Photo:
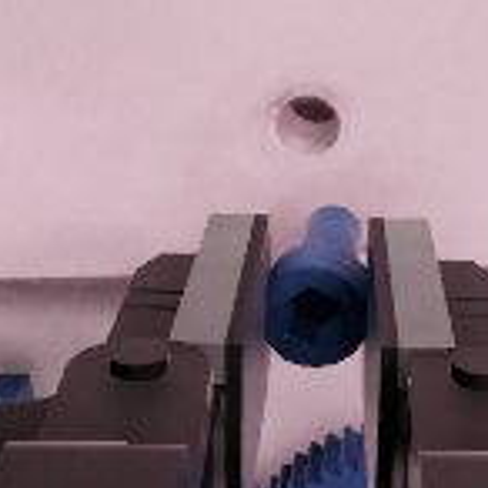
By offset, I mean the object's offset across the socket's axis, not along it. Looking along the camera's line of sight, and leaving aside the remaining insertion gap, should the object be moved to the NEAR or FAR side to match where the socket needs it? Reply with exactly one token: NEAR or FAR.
NEAR
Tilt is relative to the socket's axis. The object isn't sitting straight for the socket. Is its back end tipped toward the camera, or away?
Toward
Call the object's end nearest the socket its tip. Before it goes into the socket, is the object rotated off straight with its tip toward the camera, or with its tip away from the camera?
It's rotated with its tip away from the camera.
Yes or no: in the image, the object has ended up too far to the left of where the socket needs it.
No
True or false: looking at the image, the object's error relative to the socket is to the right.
True
